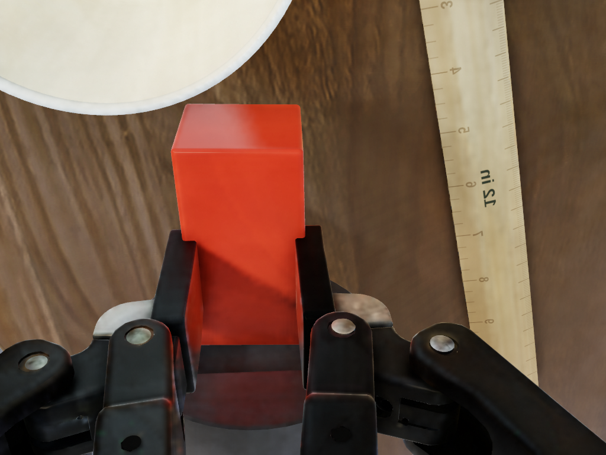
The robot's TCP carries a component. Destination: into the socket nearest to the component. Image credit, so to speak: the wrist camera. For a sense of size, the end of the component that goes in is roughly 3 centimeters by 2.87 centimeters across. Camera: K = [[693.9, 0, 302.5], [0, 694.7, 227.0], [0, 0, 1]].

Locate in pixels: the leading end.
(253, 312)
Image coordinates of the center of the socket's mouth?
(254, 332)
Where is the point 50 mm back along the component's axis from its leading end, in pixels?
(249, 150)
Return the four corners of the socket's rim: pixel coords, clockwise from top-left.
(198, 300), (307, 297), (318, 369), (192, 374)
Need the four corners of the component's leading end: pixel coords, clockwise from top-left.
(205, 282), (304, 282), (307, 346), (195, 346)
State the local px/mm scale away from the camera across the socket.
2.2
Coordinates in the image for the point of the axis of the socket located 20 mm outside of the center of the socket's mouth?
(253, 277)
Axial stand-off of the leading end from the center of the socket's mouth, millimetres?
11.4 mm
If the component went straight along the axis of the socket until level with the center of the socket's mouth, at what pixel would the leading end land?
(253, 343)
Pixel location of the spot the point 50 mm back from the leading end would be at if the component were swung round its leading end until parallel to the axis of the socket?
(251, 150)
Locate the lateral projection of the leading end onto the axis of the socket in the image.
(253, 301)
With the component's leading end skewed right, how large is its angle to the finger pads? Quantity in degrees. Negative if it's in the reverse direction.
-1.4
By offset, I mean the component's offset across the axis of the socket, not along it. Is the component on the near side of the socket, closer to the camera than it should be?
Yes
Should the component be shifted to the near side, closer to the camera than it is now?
No
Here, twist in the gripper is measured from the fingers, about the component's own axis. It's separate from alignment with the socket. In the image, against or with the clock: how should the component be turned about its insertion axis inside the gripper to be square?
against the clock
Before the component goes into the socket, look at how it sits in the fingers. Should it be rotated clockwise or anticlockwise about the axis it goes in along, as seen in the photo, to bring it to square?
It should be rotated anticlockwise.
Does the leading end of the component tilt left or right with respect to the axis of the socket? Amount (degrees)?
Right, 0.6 degrees
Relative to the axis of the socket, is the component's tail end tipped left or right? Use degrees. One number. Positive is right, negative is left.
-0.6
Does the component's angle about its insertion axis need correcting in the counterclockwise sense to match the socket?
Yes.
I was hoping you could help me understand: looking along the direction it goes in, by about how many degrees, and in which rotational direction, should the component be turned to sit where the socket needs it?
3.2° counterclockwise
